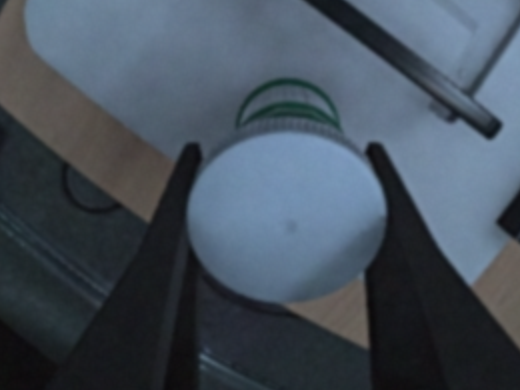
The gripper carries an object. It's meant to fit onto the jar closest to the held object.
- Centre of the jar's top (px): (290, 173)
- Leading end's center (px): (285, 206)
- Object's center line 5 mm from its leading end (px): (286, 217)
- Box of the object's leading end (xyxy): [192, 116, 379, 281]
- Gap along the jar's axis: 28 mm
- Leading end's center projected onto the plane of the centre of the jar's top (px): (284, 164)
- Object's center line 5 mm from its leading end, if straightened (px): (286, 216)
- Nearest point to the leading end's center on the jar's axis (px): (293, 216)

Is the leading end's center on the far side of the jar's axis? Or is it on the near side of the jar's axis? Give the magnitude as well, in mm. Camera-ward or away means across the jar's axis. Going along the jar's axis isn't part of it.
3 mm to the near side

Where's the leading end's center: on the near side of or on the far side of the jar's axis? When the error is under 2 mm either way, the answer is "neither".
Near side
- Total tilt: 3°
